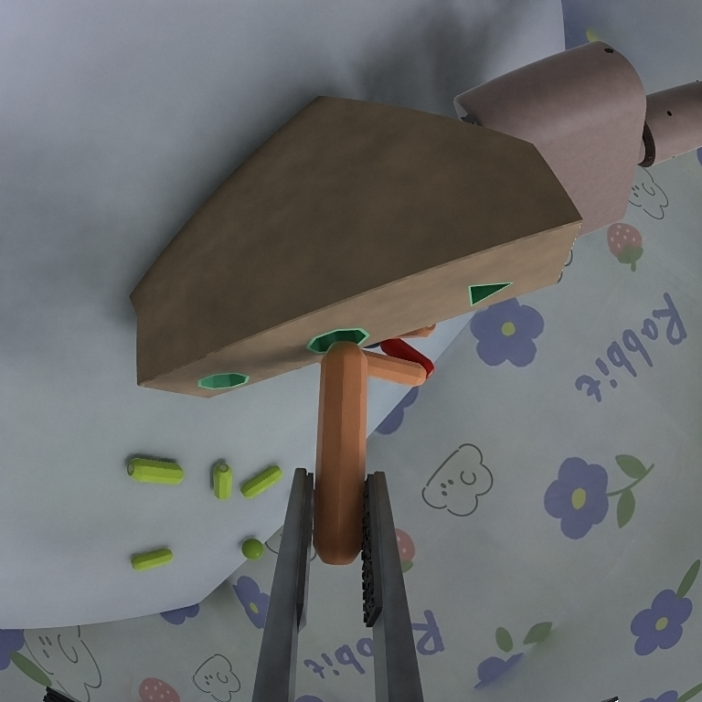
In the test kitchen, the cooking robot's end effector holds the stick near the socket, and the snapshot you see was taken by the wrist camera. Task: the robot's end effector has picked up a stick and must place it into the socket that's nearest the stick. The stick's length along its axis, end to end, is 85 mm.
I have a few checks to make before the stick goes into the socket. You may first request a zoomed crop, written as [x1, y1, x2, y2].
[230, 300, 460, 530]
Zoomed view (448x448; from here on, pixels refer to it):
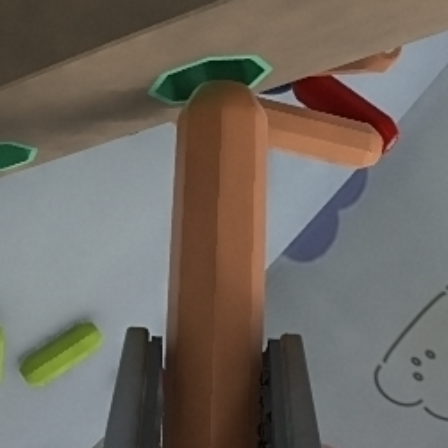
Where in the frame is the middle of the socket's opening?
(210, 81)
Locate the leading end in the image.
(223, 89)
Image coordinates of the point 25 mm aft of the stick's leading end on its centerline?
(219, 207)
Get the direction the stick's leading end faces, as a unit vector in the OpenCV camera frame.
[0.03, -0.94, 0.35]
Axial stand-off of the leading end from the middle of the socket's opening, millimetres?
2 mm
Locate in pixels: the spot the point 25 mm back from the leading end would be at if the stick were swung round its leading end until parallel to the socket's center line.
(250, 206)
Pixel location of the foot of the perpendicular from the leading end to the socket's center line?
(211, 88)
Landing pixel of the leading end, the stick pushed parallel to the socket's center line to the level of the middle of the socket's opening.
(222, 81)
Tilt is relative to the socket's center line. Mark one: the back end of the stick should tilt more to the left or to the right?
right
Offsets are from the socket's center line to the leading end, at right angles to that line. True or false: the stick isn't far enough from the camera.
False
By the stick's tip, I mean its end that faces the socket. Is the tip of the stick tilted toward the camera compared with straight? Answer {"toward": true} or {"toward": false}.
{"toward": false}
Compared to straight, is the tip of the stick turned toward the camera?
No
